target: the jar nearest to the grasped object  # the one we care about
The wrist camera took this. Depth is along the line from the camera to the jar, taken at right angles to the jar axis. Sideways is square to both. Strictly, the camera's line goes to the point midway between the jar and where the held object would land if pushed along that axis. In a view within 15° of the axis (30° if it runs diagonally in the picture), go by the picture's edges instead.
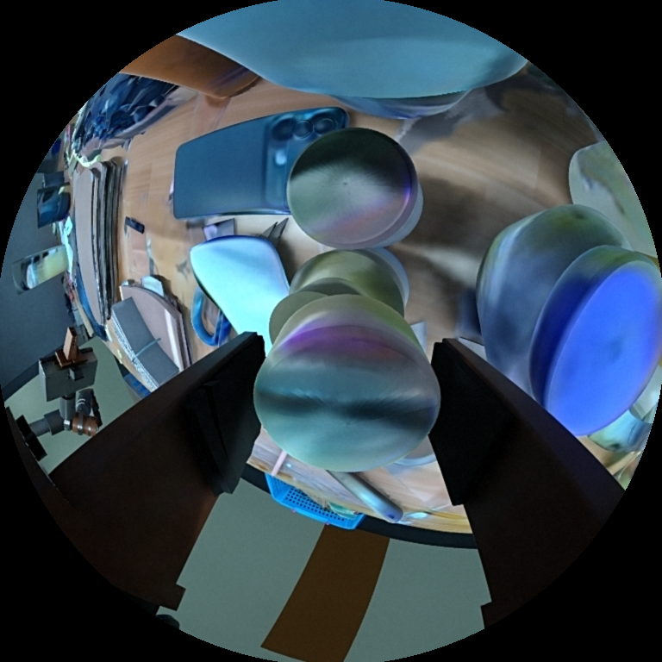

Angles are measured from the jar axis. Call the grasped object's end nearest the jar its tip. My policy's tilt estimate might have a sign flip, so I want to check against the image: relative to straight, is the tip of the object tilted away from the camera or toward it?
The tip is tilted away from the camera.
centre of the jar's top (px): (315, 343)
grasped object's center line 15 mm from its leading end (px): (346, 402)
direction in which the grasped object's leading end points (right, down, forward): [0.08, -0.41, 0.91]
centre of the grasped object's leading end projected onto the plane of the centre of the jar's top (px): (353, 358)
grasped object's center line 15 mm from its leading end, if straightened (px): (331, 402)
